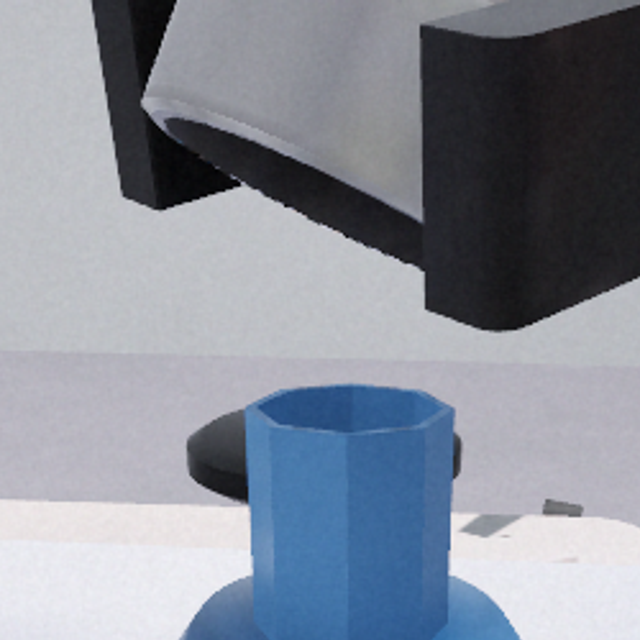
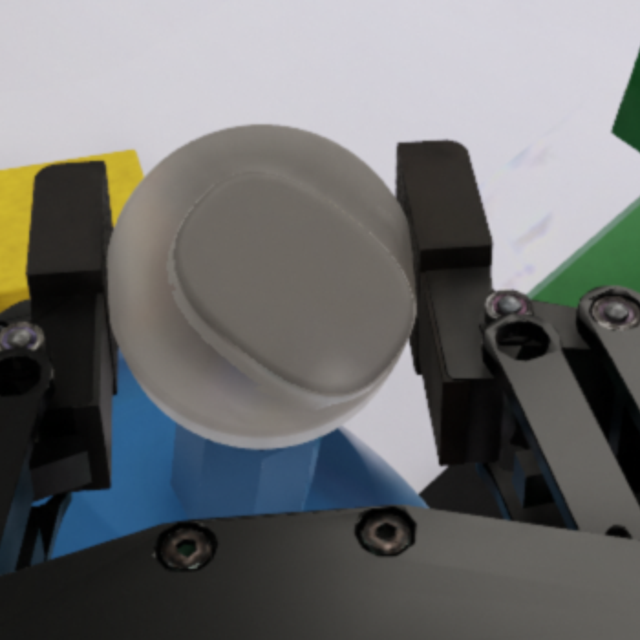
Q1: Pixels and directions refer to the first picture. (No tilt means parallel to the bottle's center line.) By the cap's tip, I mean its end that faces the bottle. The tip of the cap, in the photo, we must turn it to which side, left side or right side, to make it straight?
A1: right
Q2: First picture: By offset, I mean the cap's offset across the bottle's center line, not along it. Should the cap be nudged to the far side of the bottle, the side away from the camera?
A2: Yes
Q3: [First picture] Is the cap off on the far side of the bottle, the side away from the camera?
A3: No
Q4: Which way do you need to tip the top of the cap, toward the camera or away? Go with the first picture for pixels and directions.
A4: toward
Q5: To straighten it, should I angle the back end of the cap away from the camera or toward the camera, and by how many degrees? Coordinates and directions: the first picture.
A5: Toward the camera, 14 degrees
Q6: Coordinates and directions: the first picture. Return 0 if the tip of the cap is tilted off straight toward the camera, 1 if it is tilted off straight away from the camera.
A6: 0
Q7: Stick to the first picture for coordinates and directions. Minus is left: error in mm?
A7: -0.8 mm
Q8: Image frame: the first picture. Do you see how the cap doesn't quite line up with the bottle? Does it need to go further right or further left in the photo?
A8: It needs to go further right.
